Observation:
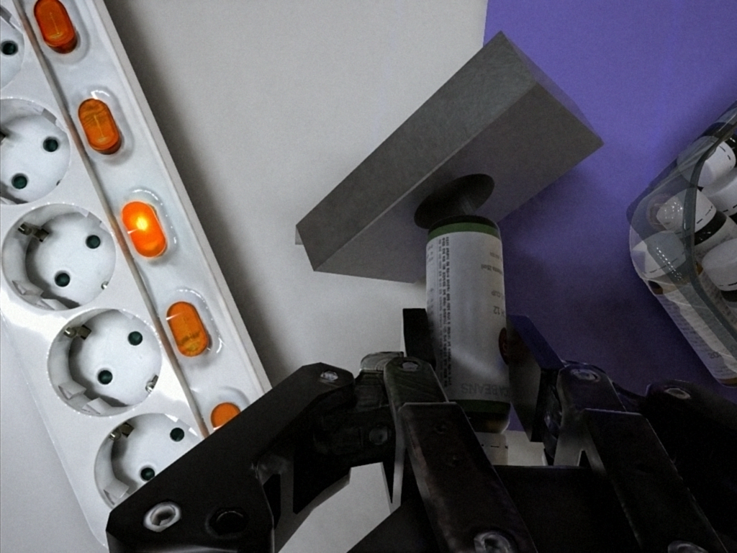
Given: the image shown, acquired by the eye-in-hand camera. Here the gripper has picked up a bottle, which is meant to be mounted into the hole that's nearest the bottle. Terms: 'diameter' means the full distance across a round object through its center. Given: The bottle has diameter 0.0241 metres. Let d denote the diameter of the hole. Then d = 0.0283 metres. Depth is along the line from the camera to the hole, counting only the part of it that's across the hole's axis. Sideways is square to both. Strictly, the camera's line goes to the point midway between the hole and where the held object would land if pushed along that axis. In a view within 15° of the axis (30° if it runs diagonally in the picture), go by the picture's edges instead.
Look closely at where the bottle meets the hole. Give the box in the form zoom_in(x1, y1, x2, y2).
zoom_in(270, 110, 640, 480)
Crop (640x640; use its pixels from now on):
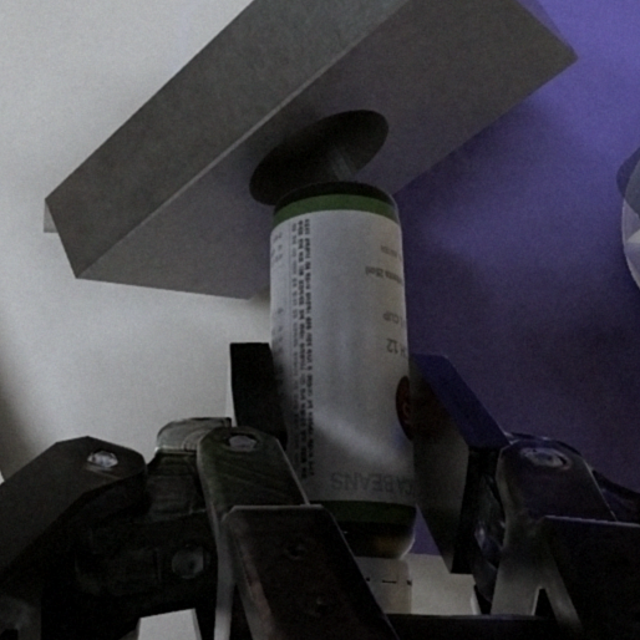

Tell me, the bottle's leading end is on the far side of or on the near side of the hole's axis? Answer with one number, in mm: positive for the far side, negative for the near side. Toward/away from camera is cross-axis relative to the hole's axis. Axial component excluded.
+5.6

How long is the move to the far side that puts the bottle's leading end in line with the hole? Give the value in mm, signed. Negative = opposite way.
-5.6

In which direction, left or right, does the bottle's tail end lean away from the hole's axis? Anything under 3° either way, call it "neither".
Left

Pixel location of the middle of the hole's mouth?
(318, 160)

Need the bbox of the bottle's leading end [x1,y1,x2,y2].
[274, 175, 395, 226]

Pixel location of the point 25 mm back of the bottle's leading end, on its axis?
(337, 328)

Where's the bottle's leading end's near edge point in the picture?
(321, 177)

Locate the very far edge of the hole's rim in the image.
(333, 188)

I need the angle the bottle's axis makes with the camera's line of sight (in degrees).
65

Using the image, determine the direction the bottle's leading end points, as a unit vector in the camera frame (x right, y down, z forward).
[0.03, -0.94, 0.34]

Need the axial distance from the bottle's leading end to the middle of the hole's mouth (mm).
6.7

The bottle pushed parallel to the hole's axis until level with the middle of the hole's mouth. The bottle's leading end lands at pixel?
(319, 174)

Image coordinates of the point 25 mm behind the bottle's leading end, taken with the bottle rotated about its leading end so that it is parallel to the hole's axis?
(395, 315)

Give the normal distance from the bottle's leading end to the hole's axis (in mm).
5.7
